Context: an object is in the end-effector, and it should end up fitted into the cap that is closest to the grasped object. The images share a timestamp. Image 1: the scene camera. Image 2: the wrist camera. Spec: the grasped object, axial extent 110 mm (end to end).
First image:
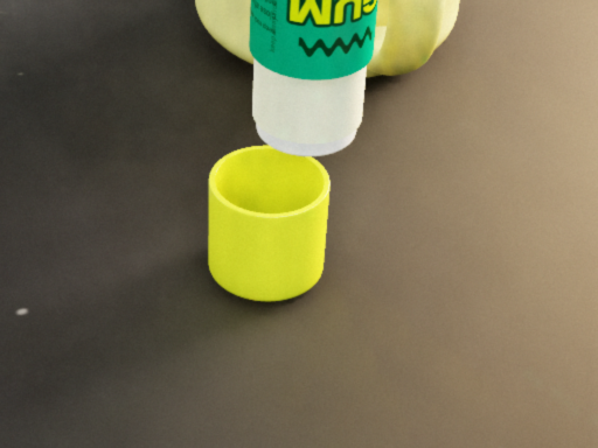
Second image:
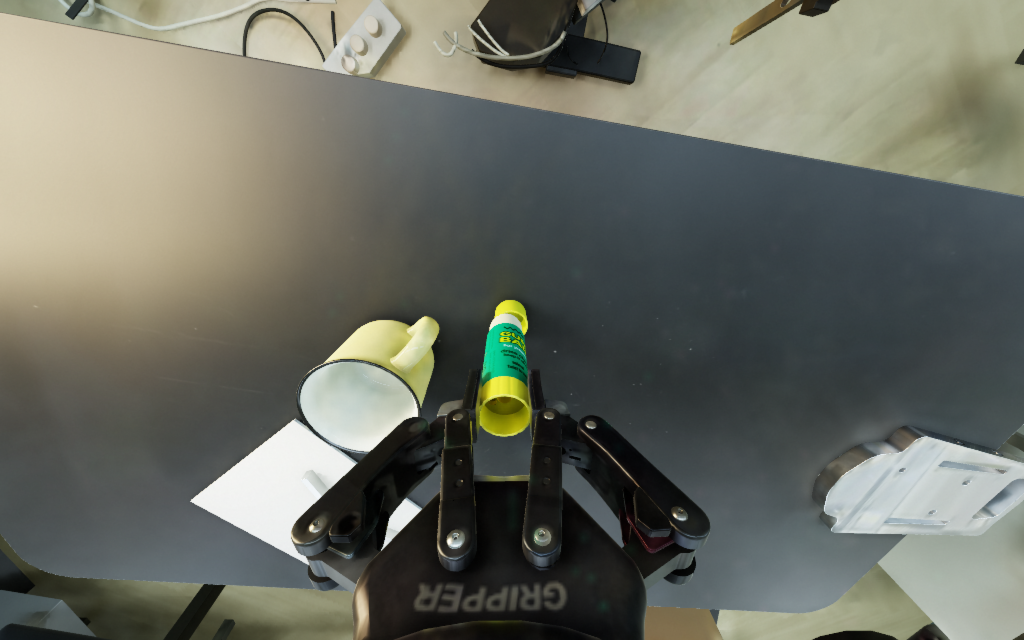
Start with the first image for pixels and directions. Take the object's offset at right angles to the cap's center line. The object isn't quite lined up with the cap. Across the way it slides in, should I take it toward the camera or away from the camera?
toward

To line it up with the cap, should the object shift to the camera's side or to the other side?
the camera's side

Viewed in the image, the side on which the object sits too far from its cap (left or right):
Right

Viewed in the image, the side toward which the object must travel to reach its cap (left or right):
Left

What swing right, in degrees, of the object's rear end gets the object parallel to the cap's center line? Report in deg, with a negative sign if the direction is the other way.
0
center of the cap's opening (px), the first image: (269, 180)
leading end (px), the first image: (306, 129)
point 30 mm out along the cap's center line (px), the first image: (273, 79)
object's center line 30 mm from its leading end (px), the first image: (312, 23)
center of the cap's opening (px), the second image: (511, 326)
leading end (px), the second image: (505, 326)
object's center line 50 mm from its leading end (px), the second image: (505, 357)
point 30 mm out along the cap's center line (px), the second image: (511, 342)
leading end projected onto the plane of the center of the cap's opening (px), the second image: (505, 319)
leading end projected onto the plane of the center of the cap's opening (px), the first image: (303, 179)
